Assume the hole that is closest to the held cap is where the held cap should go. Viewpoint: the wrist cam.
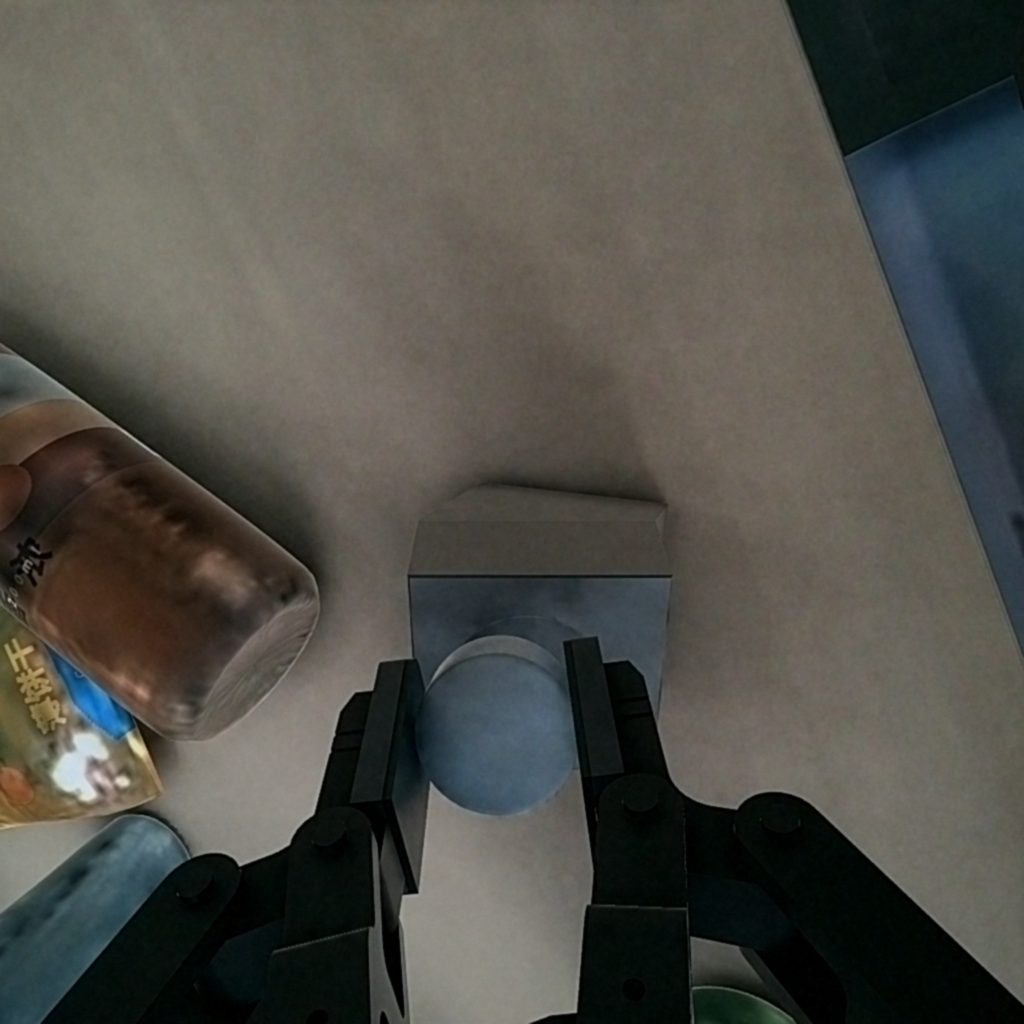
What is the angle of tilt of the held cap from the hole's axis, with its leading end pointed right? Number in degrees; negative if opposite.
2
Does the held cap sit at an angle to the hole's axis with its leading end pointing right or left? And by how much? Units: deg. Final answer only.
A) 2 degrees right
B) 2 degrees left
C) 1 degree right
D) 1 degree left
A
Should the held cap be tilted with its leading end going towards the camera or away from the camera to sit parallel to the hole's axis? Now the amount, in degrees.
towards, 23 degrees
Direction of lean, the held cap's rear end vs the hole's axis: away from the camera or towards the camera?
towards
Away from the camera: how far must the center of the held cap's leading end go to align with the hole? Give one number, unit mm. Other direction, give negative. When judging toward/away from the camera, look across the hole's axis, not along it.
10
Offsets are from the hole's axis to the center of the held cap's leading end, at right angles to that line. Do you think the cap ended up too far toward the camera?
Yes
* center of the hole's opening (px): x=526, y=677
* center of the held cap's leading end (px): x=501, y=708
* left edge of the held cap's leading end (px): x=427, y=708
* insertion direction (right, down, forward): [0.00, -0.45, 0.89]
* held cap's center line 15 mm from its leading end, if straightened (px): x=501, y=762
